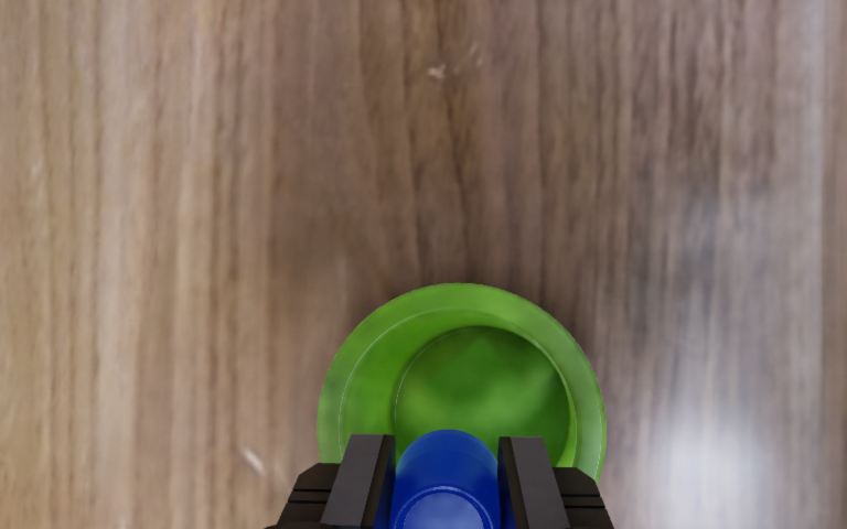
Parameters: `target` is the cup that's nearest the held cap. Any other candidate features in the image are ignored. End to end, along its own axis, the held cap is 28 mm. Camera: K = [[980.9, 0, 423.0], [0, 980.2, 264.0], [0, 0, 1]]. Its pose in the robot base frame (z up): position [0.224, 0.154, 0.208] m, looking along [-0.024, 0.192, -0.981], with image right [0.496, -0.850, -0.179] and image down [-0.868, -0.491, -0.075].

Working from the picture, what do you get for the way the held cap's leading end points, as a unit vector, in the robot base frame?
[0.06, 0.18, -0.98]

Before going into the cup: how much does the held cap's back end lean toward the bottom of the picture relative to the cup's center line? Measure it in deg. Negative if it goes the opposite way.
8

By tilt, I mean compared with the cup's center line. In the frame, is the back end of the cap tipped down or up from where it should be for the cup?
down

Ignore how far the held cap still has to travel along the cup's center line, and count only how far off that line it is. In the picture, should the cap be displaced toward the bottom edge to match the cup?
No

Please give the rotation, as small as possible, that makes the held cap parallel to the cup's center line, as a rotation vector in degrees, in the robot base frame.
[-11, 4, 0]

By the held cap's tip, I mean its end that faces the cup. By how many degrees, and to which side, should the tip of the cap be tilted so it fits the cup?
7° to the right

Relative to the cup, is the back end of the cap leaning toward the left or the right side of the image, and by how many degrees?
Toward the right side, 7 degrees

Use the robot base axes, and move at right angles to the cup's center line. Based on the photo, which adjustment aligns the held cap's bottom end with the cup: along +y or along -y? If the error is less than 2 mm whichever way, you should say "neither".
+y

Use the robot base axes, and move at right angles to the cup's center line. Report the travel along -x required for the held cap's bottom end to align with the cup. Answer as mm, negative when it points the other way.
-8.1

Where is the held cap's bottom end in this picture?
x=448, y=481

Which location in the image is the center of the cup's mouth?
x=457, y=429

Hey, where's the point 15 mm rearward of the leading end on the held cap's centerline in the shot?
x=445, y=508

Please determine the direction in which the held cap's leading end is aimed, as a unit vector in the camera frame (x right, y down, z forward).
[0.05, -0.07, 1.00]

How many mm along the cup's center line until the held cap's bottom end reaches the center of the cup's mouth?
Hard to tell from nearly end-on: roughly 0 to 8 mm. A look from the side would help.

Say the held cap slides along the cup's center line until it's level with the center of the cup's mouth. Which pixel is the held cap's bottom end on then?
x=450, y=479
